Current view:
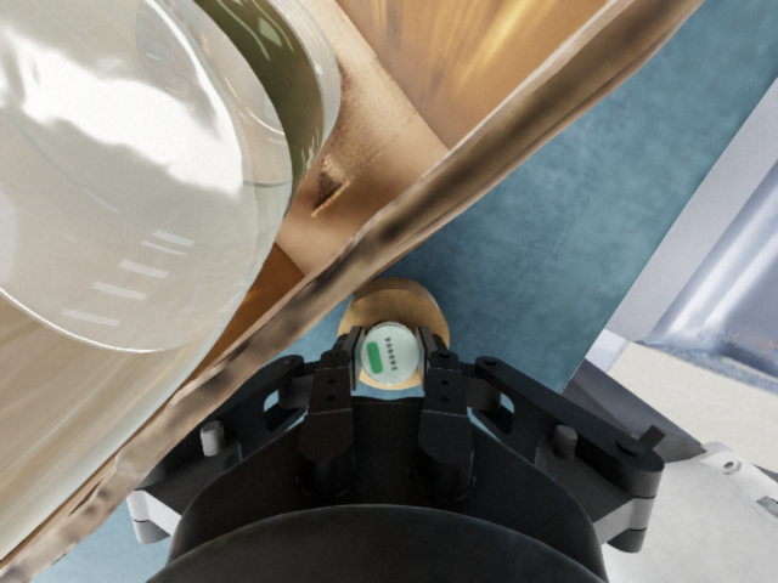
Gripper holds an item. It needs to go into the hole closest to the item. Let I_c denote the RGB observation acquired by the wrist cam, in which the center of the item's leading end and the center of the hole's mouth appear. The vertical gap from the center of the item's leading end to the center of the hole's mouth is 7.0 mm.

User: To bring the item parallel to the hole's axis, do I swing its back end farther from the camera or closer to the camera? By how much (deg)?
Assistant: 21° farther

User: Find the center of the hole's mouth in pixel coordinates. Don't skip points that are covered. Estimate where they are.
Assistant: (393,343)

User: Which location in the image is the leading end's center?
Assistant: (390,348)

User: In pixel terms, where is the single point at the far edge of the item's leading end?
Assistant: (390,376)

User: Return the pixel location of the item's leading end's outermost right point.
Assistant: (417,348)

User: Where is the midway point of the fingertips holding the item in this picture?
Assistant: (390,344)

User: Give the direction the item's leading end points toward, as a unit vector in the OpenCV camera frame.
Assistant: [0.02, 0.07, 1.00]

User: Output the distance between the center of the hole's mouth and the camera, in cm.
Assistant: 16.5 cm

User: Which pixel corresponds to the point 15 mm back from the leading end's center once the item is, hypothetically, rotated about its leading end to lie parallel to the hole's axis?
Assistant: (390,362)

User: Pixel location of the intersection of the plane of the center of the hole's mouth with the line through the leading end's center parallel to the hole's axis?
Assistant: (390,343)
